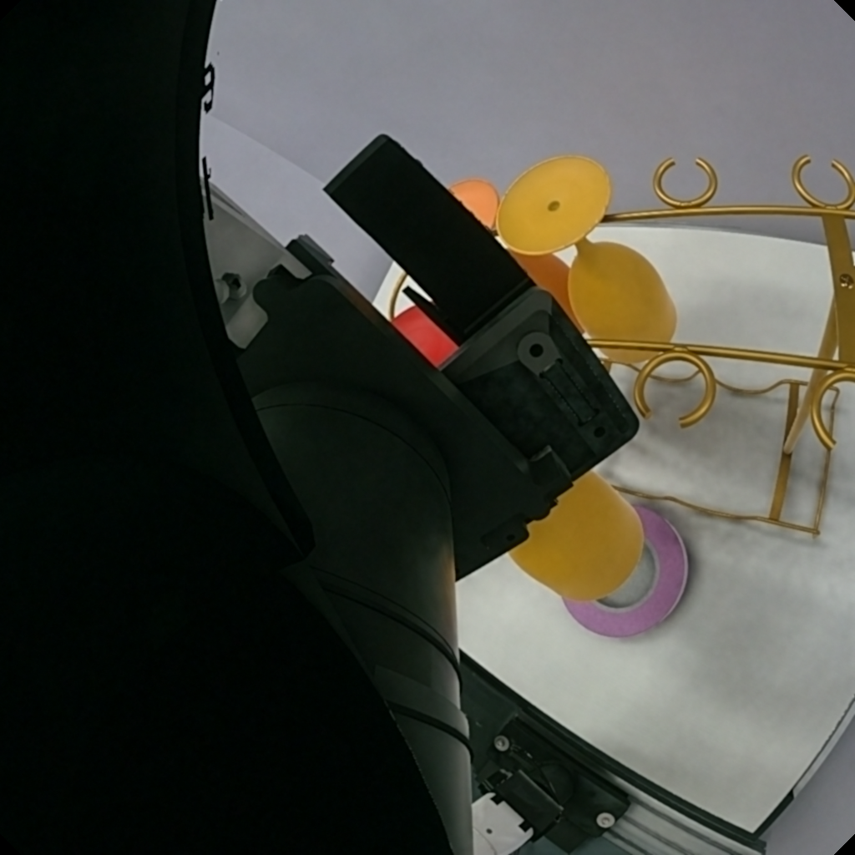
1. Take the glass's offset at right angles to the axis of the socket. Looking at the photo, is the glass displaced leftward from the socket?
No

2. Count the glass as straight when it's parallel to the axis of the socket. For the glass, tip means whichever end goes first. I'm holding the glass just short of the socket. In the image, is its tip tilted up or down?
Down

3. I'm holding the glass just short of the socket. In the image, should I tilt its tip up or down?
Up

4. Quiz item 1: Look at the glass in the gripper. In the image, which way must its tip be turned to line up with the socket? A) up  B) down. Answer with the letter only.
A

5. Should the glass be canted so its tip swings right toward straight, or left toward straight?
Left

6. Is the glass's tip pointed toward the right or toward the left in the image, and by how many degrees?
Toward the right, 4°

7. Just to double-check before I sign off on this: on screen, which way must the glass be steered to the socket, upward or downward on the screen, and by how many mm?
Downward, 15 mm

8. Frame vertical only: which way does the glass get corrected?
Toward the bottom

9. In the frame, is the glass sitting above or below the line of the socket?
Above
